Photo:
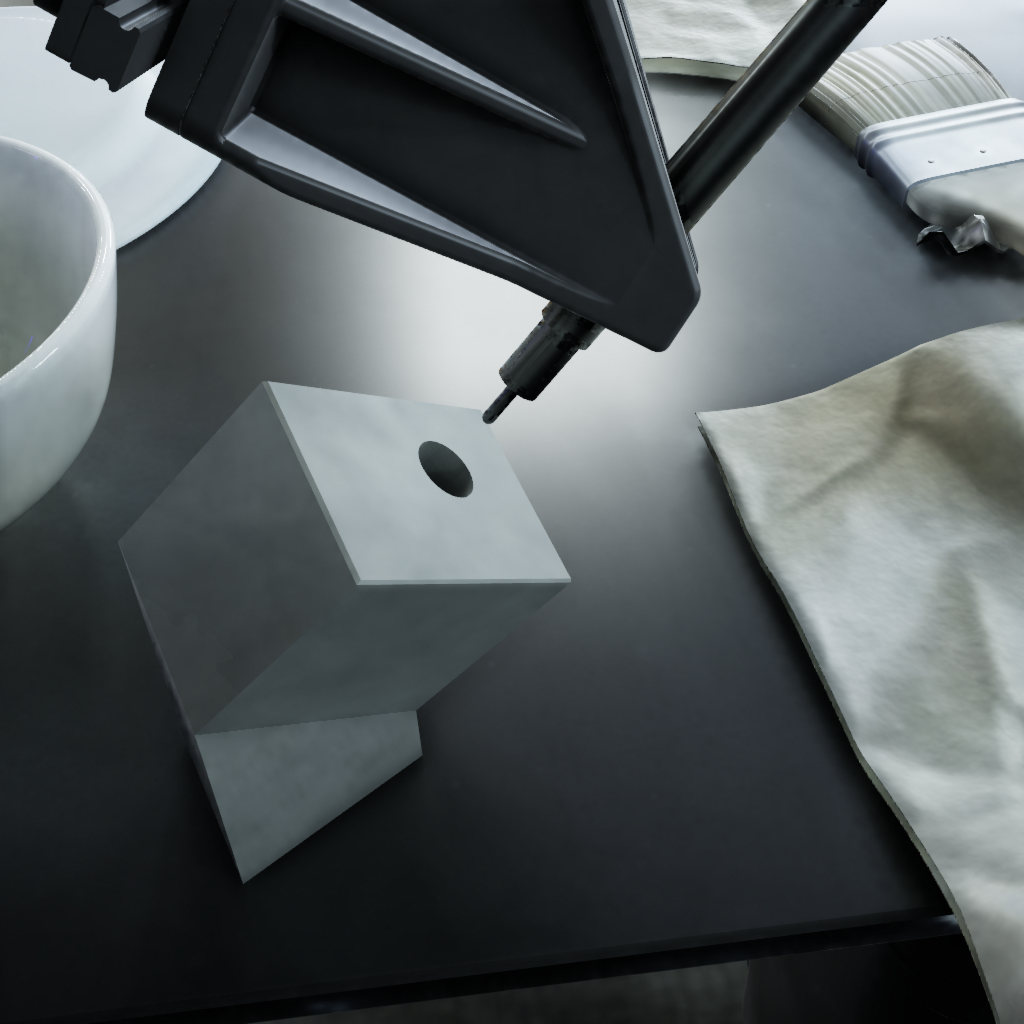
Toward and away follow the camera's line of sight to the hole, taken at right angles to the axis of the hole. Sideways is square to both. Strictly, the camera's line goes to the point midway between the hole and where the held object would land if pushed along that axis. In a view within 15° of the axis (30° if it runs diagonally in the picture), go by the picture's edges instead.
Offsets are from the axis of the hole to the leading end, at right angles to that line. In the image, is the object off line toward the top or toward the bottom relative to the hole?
Toward the top
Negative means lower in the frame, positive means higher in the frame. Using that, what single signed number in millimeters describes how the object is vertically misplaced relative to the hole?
+1 mm
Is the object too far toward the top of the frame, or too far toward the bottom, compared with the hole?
Too far toward the top
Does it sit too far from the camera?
No.
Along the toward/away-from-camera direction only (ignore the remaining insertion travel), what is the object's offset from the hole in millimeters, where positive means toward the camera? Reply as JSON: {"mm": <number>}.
{"mm": 1}
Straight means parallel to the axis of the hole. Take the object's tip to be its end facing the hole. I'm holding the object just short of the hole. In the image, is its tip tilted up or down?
Down
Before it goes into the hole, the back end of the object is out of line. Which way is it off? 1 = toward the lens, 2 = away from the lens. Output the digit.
2
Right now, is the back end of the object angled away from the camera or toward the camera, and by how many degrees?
Away from the camera, 5 degrees
